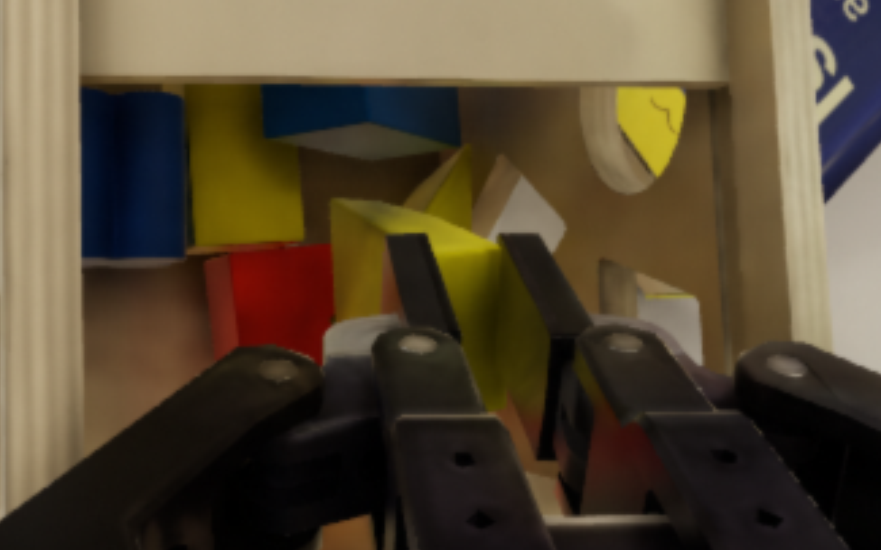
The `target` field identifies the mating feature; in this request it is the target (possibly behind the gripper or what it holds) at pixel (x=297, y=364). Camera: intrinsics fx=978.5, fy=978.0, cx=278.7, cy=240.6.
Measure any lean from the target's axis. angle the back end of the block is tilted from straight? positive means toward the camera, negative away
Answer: +3.5°

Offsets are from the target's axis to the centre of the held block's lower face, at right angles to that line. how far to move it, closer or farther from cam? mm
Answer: closer, 7.2 mm

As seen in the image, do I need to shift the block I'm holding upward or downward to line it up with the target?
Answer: downward

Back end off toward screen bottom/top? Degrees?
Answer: Toward screen bottom, 16.2°
